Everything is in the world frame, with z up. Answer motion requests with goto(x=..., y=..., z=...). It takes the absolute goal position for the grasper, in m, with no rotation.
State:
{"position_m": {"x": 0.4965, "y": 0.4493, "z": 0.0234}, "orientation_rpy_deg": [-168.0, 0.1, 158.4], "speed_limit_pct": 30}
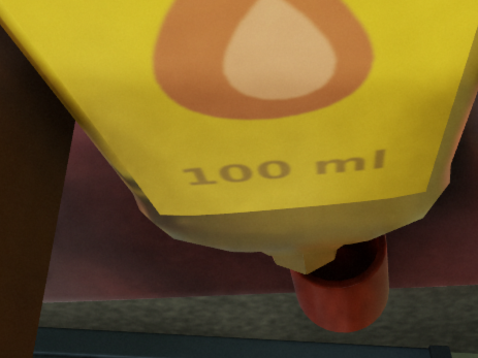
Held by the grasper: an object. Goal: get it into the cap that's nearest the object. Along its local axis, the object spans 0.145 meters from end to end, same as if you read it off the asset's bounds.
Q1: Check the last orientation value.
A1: [-168.0, 0.1, 158.4]
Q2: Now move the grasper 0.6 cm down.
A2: goto(x=0.4965, y=0.4493, z=0.0174)
